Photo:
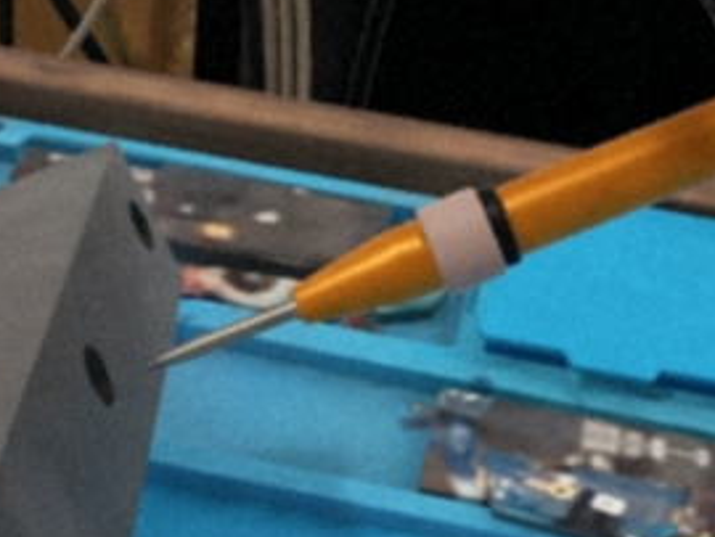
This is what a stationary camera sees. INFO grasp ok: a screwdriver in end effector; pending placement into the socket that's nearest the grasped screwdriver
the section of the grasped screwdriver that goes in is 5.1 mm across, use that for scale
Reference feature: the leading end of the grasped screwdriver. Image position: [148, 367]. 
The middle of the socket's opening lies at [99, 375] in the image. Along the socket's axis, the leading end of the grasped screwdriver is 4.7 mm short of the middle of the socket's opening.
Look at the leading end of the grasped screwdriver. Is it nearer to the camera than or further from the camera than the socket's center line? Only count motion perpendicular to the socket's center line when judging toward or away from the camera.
Further
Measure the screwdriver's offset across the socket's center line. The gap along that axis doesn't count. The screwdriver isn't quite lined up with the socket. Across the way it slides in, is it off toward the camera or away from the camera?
away
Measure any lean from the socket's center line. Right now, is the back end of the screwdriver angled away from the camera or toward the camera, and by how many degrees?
Away from the camera, 6 degrees
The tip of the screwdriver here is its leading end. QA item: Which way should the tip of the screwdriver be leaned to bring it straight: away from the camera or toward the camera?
The tip should be leaned 6° away from the camera.
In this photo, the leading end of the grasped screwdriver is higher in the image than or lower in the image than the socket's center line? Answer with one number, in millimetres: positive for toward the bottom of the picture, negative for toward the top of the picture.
1.1
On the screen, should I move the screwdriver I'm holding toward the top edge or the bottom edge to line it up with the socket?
top
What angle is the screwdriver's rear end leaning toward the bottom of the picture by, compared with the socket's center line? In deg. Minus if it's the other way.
0
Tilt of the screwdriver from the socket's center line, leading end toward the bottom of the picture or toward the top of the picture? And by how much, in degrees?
0 deg
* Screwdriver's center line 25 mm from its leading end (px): [356, 283]
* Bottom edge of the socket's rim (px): [111, 406]
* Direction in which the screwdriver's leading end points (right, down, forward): [-0.93, 0.38, 0.04]
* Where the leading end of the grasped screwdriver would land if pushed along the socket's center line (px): [110, 382]
